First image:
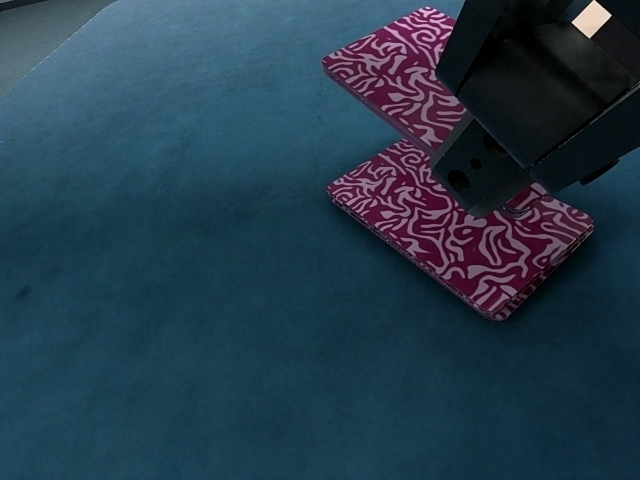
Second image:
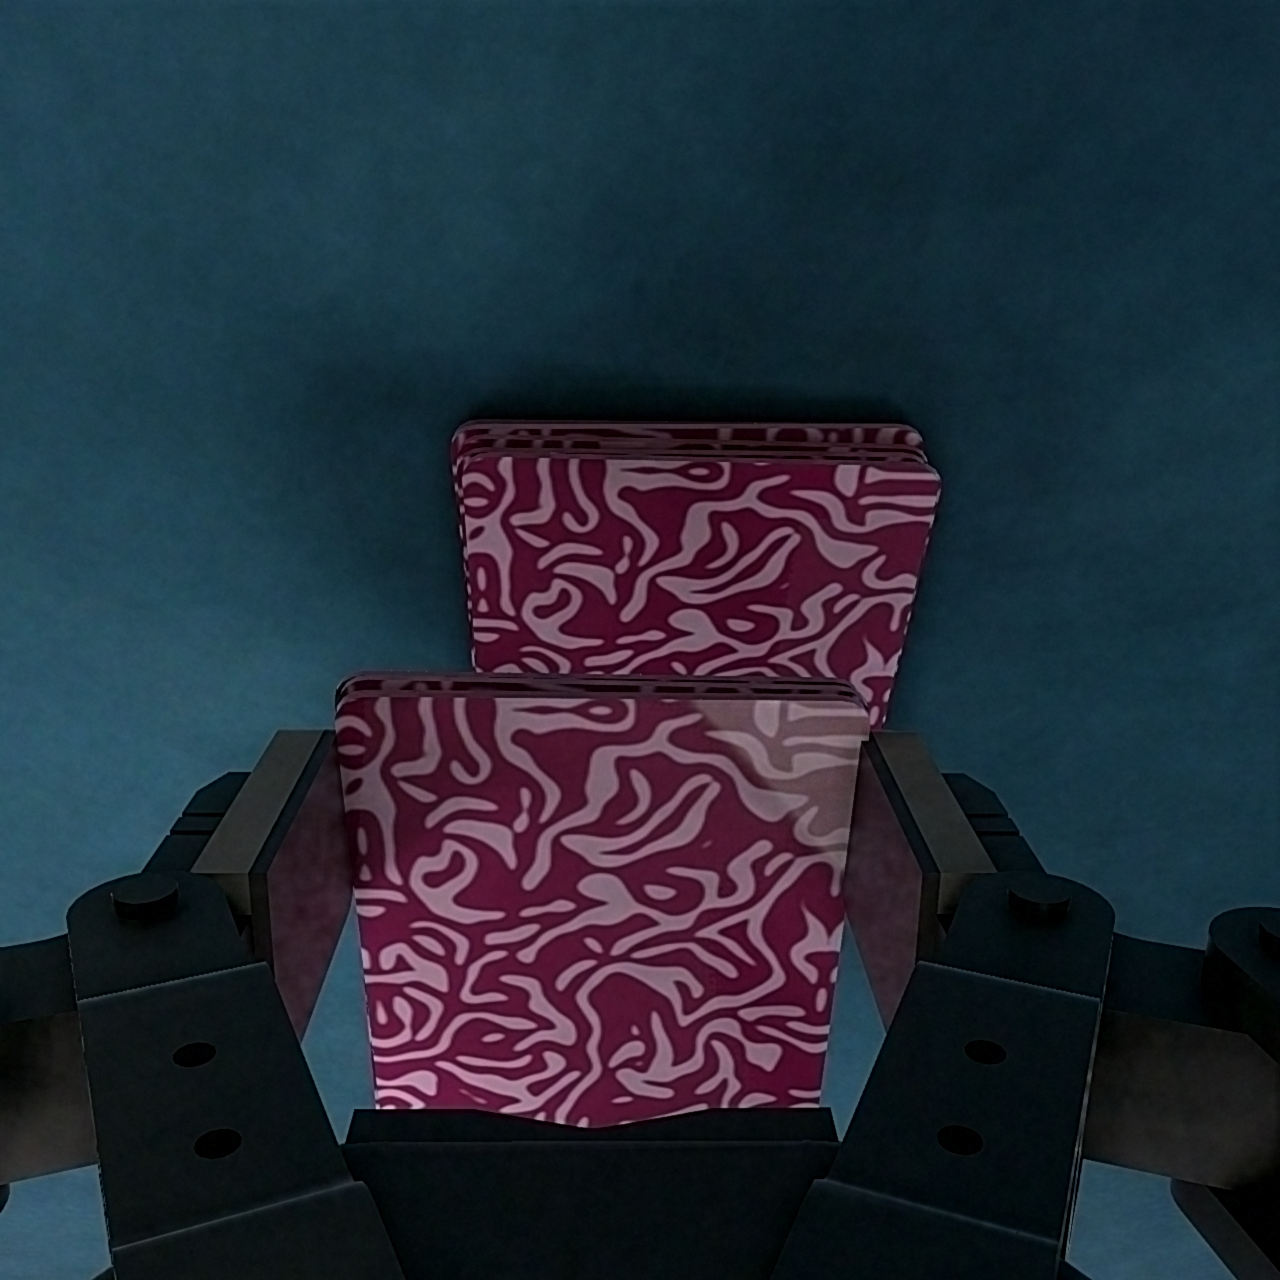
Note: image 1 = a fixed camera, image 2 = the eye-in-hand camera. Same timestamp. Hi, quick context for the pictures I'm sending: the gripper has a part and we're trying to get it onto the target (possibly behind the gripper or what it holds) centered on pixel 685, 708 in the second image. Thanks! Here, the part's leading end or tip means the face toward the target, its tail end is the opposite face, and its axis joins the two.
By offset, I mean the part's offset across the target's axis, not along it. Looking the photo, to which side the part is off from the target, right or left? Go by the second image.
Left

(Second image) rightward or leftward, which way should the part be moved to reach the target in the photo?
rightward

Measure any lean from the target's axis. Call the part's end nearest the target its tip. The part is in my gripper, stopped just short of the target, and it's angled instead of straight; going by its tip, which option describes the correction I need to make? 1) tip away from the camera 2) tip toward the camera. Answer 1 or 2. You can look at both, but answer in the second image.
2

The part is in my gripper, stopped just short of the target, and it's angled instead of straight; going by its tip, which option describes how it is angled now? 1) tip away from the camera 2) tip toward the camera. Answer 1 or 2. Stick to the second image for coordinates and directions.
1

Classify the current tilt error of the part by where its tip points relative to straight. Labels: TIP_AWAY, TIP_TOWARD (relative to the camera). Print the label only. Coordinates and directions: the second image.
TIP_AWAY

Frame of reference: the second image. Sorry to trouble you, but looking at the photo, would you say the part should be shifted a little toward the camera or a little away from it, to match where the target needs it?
toward
